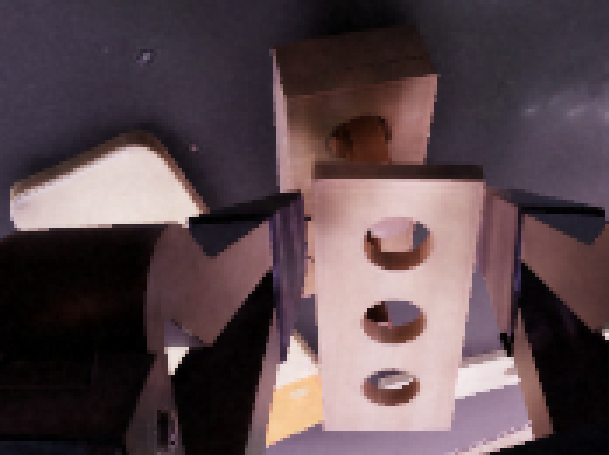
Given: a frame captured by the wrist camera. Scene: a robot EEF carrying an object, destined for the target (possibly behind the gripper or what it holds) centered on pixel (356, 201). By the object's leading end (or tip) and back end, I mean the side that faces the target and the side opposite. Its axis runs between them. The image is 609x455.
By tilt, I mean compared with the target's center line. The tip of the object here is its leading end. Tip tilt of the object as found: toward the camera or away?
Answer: As found, the tip is tilted 18° away from the camera.
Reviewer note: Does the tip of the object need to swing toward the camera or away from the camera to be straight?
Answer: The tip needs to swing 18° toward the camera.
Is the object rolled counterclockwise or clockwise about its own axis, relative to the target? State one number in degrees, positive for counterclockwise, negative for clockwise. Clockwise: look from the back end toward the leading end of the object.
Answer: -1
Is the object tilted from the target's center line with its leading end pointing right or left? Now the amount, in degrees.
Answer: right, 11 degrees
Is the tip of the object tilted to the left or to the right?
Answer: The tip is tilted to the right.
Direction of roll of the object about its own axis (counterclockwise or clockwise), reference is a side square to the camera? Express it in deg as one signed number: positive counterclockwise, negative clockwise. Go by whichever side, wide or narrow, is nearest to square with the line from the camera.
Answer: -4
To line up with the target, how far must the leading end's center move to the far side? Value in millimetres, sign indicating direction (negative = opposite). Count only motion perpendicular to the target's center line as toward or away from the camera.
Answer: 0
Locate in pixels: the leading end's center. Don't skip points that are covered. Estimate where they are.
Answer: (391, 306)
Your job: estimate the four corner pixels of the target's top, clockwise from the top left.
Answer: (283, 97), (441, 73), (408, 275), (294, 299)
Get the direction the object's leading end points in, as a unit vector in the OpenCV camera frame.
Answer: [-0.08, -0.70, 0.71]
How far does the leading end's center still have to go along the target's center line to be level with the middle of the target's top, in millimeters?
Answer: 27 mm
